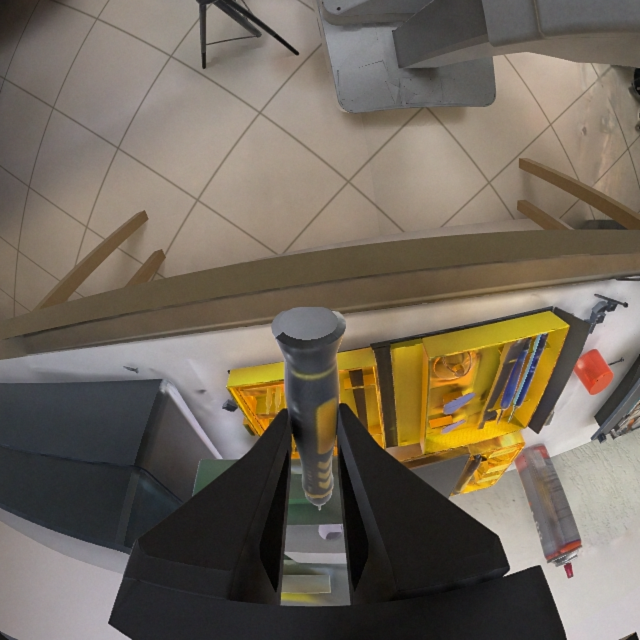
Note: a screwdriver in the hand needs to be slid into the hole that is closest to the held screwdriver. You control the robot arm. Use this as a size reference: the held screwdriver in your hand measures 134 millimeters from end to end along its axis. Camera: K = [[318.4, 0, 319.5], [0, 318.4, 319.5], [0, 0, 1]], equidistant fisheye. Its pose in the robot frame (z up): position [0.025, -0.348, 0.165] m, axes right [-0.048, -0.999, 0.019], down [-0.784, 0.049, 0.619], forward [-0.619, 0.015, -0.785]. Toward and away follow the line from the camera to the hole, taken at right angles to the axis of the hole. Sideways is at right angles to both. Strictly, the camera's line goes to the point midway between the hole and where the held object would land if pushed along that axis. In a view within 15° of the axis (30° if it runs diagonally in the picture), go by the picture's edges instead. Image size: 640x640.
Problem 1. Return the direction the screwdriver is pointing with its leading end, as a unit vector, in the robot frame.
[-1.00, 0.03, 0.05]

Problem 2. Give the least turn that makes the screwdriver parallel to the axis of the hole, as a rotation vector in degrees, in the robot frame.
[0, -3, 7]

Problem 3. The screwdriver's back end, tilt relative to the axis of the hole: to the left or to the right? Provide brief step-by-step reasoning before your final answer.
Leading end at (319, 509)
50 mm back along its center line: (317, 471)
If it were straight, that would be at (303, 476)
The difference has a component of 15.3 px to the right
At about 2.21 px/mm, that's 15.3 / 2.21 = 6.9 mm
Its back end leans asin(6.9 / 50) = 8° that way, so its leading end points to the left
Answer: Right
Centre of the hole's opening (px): (330, 529)
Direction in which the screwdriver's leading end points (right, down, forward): [0.02, 0.82, 0.58]

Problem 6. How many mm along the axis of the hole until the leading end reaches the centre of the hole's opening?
Can't tell exactly at this size: about 44 to 69 mm. A closer look would settle it.
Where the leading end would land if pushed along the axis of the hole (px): (329, 528)
